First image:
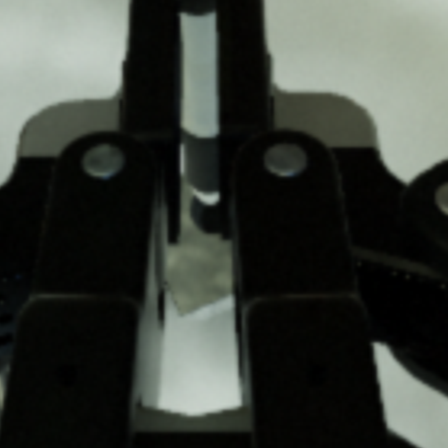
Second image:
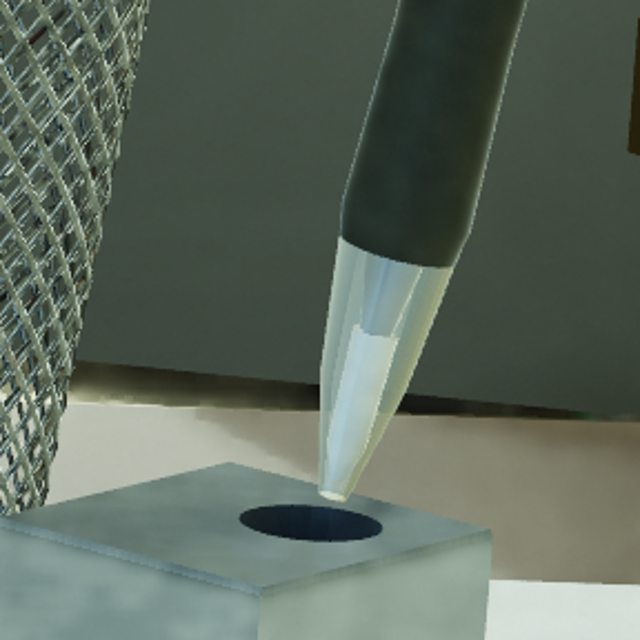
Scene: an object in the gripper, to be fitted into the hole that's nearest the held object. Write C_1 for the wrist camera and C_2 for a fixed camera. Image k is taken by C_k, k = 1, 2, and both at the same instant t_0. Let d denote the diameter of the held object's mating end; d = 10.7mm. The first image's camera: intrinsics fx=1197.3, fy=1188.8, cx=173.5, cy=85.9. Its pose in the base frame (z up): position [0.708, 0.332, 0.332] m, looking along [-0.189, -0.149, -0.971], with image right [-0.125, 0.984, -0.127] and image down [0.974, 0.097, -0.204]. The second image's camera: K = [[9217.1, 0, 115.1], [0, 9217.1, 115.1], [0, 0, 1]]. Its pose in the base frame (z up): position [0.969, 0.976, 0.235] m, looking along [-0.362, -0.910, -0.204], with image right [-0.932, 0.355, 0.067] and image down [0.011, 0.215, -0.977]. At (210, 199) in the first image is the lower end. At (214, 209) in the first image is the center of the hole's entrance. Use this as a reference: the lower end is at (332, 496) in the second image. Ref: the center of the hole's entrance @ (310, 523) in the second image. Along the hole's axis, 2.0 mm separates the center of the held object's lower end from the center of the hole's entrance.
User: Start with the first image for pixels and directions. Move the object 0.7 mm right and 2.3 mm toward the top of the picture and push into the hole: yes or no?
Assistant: No. That move goes the wrong way. Tilt the object's top 5° left and 9° toward the bottom of the picture, pivoting on its lower end. Shift the object 0.7 mm right and 2.3 mm toward the bottom of the picture. Then push it straight in.
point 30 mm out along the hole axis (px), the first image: (201, 195)
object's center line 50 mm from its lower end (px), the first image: (206, 131)
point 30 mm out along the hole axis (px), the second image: (337, 165)
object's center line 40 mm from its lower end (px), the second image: (454, 32)
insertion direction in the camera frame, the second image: [-0.07, 0.98, 0.20]
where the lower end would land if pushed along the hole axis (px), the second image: (331, 519)
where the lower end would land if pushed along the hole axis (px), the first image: (211, 200)
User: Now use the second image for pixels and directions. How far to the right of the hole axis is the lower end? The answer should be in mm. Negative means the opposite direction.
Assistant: 1.6
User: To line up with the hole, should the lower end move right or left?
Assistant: left
